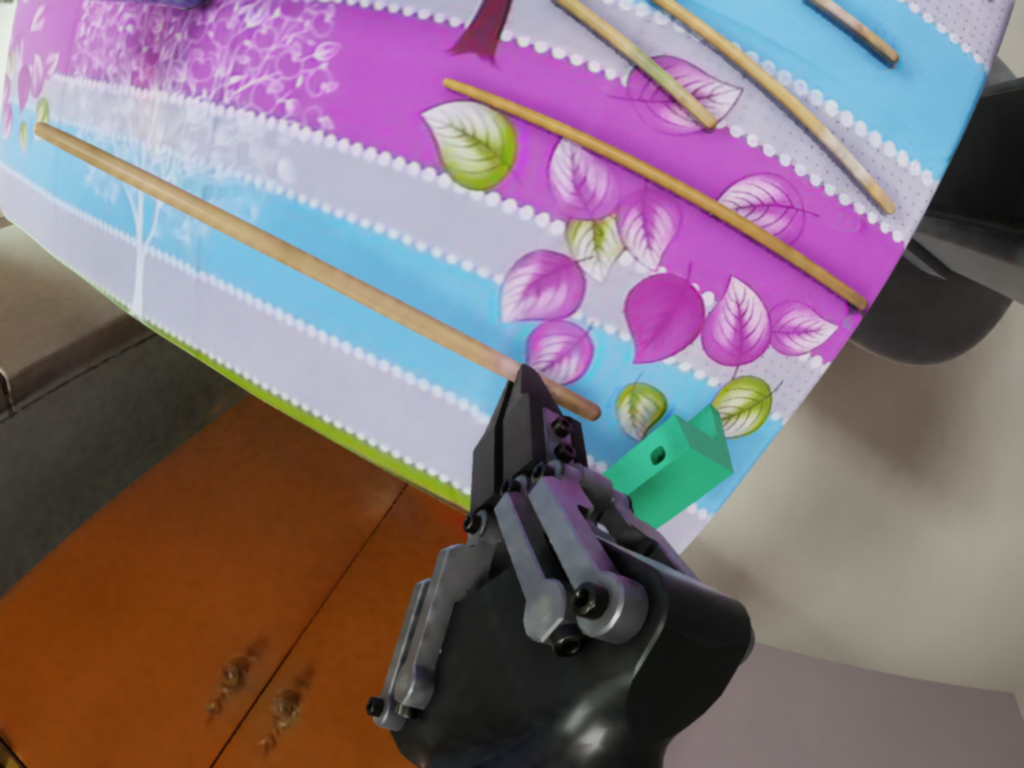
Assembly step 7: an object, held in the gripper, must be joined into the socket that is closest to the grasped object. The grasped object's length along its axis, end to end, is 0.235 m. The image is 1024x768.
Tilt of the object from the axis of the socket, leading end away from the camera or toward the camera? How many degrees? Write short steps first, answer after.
Leading end at (598, 415)
50 mm back along its center line: (494, 360)
If it were straight, that would be at (496, 360)
The difference has a component of 1.5 px away from the camera
At about 1.19 px/mm, that's 1.5 / 1.19 = 1.3 mm
Its rear end leans asin(1.3 / 50) = 1° that way, so its leading end points toward the camera
Answer: 1 degree toward
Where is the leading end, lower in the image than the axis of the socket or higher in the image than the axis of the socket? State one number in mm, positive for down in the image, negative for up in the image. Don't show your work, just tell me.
-3.0
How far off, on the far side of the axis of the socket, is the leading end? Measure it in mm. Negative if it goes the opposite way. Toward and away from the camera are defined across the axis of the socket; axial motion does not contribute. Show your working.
Leading end at (598, 415), socket at (657, 455)
Gap along the axis ≈ 30.8 mm
Pushed straight in, it lands at (647, 441)
Its miss has a component of 15.8 px away from the camera
Scale that way ≈ 1.64 px/mm
Offset = 15.8 / 1.64 = 9.6 mm
Answer: 9.6
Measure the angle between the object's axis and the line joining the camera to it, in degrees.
54
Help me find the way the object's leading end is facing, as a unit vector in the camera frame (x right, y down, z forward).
[0.80, 0.41, 0.44]
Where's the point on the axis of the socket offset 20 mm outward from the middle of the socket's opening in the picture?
(626, 439)
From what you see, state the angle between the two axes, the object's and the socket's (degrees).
1
